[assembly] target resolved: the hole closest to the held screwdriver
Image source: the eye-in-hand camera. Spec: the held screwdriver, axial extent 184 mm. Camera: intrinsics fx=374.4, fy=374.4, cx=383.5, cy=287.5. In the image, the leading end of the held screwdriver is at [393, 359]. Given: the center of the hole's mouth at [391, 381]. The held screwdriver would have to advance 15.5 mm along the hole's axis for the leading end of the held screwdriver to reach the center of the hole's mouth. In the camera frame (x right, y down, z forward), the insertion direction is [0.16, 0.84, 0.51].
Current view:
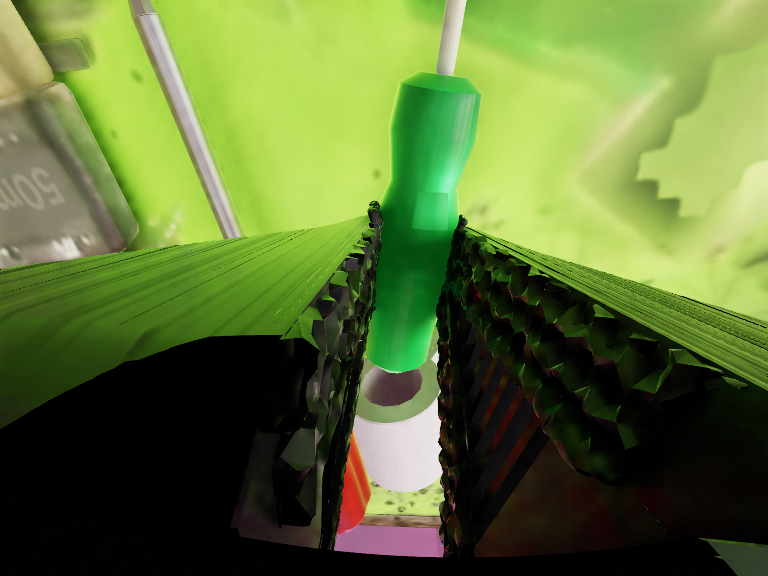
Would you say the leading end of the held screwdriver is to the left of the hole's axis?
No
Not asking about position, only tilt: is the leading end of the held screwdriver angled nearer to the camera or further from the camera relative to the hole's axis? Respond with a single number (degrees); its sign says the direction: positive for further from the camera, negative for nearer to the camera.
4
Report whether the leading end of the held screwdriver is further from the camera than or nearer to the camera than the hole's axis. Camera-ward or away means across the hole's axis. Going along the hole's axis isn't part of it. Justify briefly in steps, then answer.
Leading end at [393, 359], hole at [391, 381]
Gap along the axis ≈ 15.5 mm
Pushed straight in, it lands at [400, 397]
Its miss has a component of 16.8 px nearer to the camera
Scale that way ≈ 2.39 px/mm
Offset = 16.8 / 2.39 = 7.0 mm
Final answer: Nearer
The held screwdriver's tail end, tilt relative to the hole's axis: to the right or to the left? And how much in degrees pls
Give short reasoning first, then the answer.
Leading end at [393, 359]
50 mm back along its center line: [422, 185]
If it were straight, that would be at [358, 185]
The difference has a component of 62.0 px to the right
At about 4.7 px/mm, that's 62.0 / 4.7 = 13.2 mm
Its tail end leans asin(13.2 / 50) = 15° that way, so its leading end points to the left
Final answer: 15 degrees right
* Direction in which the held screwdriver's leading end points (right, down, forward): [-0.11, 0.83, 0.54]
